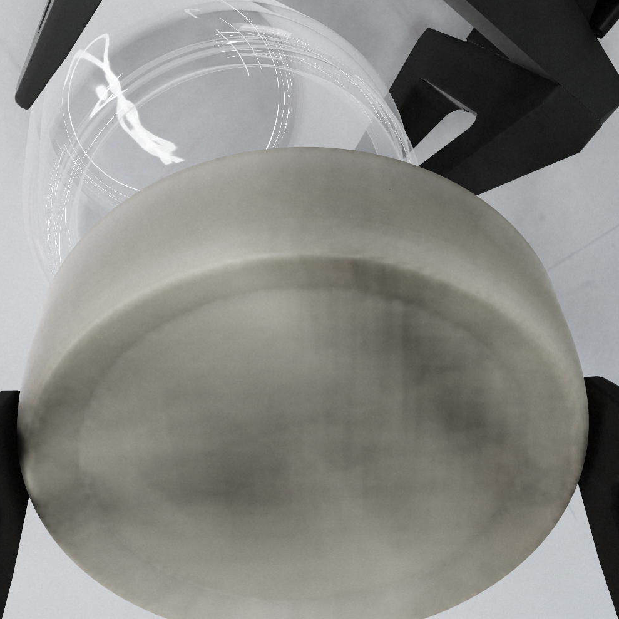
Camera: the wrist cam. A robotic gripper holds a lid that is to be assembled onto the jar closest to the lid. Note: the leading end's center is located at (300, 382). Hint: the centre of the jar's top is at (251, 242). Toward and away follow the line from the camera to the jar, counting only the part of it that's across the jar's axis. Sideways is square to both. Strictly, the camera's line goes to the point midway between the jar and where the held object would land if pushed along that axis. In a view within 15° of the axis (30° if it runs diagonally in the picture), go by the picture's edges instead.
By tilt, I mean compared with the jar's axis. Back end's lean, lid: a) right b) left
b
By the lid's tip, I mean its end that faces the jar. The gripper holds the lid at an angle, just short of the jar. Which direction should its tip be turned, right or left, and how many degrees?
Left, 16.4 degrees
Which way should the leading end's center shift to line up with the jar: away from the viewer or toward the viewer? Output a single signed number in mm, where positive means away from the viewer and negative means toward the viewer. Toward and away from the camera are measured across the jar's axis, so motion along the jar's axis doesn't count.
-10.3
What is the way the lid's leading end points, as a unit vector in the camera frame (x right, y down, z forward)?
[-0.02, -0.51, 0.86]
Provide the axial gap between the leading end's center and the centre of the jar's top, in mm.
30.7 mm
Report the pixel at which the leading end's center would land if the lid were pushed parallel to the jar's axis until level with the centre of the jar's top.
(255, 292)
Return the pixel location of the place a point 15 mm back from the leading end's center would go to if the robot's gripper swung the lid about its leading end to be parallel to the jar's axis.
(330, 443)
